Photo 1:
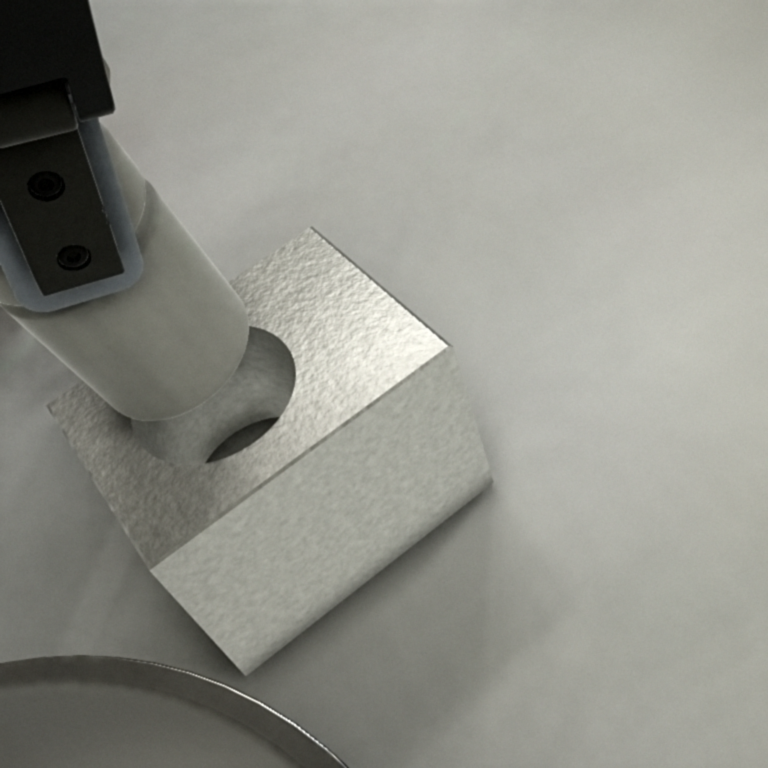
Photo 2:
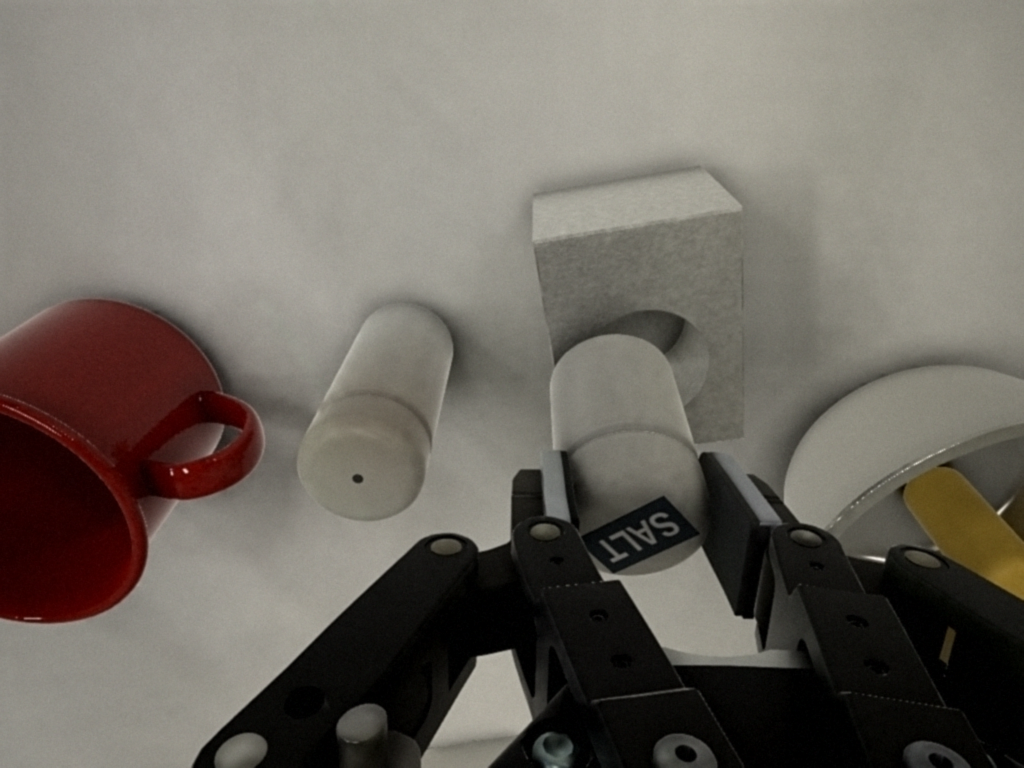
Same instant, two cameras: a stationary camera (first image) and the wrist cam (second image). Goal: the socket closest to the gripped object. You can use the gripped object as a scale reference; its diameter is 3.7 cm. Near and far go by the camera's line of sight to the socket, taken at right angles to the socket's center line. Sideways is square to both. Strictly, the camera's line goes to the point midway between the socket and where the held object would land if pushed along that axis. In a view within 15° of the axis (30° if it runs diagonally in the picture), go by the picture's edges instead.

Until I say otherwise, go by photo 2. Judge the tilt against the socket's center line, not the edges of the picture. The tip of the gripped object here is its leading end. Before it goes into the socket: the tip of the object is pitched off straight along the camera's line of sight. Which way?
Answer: Toward the lens
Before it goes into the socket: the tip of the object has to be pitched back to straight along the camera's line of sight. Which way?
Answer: Away from the lens
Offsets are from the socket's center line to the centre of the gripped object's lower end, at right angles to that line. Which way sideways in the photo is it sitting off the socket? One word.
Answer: left
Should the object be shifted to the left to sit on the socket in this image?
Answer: No
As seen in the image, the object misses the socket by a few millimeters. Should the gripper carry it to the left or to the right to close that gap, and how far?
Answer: To the right, 11.4 mm
